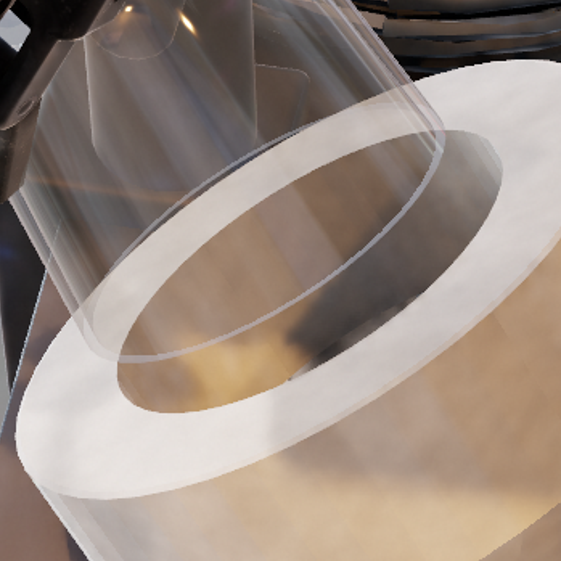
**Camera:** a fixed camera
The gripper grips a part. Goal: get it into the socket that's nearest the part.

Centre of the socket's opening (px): (307, 267)
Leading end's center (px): (262, 229)
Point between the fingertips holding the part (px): (100, 54)
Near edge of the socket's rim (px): (357, 343)
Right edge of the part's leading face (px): (438, 115)
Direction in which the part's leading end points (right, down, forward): [0.49, 0.77, 0.40]
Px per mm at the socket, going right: 5.6
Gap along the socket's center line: 3.7 mm
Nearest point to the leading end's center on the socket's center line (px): (297, 251)
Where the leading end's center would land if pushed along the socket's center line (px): (273, 245)
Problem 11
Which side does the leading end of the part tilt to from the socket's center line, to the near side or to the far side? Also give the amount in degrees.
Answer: 1 deg to the near side
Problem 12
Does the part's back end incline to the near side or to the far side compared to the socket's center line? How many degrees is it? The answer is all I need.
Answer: 1 deg to the far side
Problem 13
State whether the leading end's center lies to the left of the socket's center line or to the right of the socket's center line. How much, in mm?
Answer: 3.0 mm left
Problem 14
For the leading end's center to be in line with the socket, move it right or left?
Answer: Right
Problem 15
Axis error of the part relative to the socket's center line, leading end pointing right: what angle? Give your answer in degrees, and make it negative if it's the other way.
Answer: 0
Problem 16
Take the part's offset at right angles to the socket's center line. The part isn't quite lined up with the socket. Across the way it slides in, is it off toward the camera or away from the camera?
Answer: away
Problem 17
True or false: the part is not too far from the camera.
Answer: False
